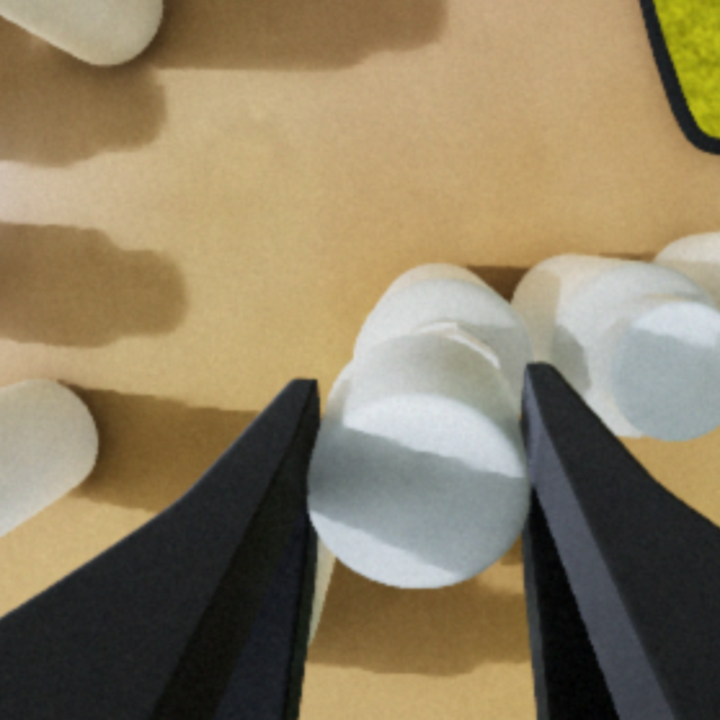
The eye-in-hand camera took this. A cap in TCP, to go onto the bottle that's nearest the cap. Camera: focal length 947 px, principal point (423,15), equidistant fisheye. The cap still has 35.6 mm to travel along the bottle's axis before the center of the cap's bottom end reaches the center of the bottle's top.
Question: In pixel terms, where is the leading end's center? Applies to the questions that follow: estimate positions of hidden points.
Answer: (421,423)
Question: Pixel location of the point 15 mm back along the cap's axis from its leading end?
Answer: (419,470)
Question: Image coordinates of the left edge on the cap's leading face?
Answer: (325,421)
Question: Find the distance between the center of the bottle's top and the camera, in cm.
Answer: 16.2 cm
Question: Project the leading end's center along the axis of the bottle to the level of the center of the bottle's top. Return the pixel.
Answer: (422,381)
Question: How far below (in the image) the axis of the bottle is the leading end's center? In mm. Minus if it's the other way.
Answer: -1.8
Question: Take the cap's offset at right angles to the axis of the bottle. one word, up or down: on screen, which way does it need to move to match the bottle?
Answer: down
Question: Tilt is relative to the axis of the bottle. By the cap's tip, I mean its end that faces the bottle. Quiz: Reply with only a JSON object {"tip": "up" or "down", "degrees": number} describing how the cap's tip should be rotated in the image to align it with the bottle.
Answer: {"tip": "down", "degrees": 11}
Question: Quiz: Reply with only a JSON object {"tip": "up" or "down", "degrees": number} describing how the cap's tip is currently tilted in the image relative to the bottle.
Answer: {"tip": "up", "degrees": 11}
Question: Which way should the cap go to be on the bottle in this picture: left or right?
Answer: right
